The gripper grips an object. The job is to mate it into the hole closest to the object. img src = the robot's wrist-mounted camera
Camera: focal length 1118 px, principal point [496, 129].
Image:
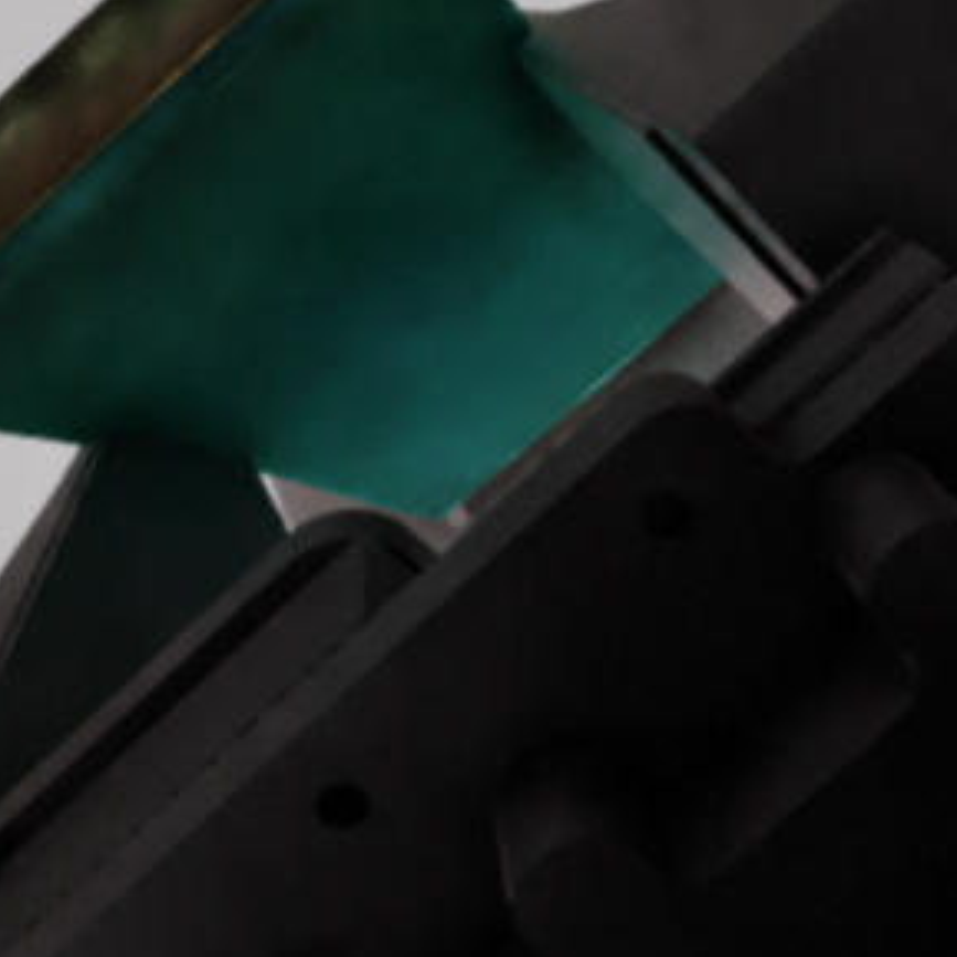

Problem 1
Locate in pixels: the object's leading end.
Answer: [559, 350]
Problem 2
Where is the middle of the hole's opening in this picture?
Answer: [564, 351]
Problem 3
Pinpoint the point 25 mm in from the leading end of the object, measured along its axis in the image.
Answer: [497, 315]
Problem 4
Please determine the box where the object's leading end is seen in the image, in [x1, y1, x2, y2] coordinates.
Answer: [387, 181, 746, 523]
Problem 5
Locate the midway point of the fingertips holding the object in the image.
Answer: [354, 209]
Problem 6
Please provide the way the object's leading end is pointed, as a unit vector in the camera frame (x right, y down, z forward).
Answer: [0.43, 0.38, 0.82]
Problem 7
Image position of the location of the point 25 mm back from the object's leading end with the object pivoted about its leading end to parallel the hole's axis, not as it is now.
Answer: [525, 345]
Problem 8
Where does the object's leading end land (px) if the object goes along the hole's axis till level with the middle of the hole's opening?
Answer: [563, 350]
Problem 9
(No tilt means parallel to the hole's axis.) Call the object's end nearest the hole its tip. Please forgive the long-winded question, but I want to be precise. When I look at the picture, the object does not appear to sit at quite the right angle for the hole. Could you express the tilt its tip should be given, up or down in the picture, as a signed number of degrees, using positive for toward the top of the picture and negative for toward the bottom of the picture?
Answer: +10.7°
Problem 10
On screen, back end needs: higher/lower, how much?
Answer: Lower, 10.7°
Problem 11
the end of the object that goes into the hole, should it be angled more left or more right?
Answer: left
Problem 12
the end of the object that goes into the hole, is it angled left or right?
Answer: right
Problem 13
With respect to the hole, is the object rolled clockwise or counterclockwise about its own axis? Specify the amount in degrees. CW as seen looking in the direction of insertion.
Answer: 1.4 degrees clockwise
